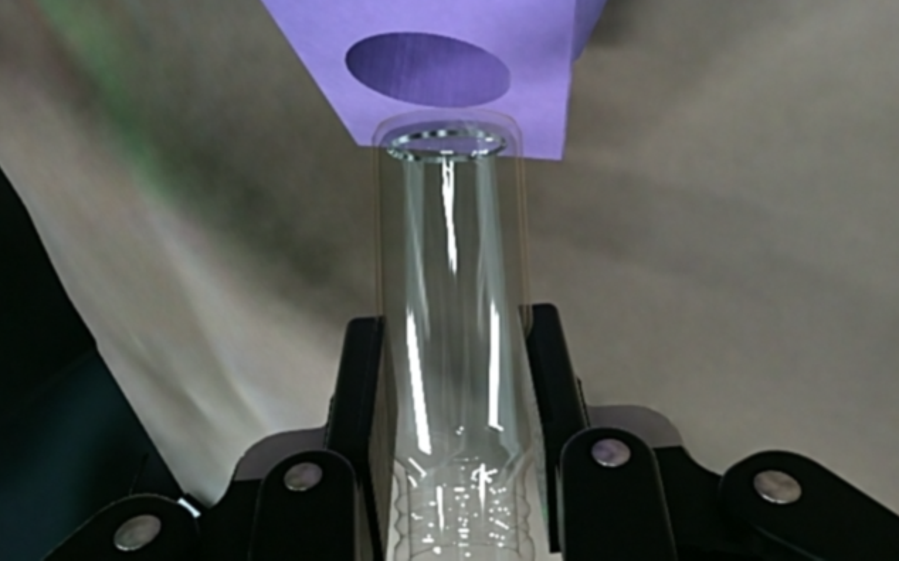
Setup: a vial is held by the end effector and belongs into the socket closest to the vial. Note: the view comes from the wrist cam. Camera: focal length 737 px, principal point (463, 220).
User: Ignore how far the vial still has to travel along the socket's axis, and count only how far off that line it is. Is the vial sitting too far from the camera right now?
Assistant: No
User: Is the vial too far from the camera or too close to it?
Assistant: Too close to the camera, by 1.8 mm.
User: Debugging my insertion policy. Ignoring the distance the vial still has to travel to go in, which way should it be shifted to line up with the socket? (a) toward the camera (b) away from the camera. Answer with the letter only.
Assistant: b
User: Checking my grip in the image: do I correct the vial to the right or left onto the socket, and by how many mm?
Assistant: Left, 4.4 mm
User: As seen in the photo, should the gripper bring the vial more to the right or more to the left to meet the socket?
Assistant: It should bring it more to the left.
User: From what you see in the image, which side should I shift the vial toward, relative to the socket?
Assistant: The left
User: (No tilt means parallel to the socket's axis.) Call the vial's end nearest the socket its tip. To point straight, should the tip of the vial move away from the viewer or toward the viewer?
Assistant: away
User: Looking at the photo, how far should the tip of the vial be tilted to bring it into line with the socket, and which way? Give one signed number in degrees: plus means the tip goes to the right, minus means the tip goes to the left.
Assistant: 9°
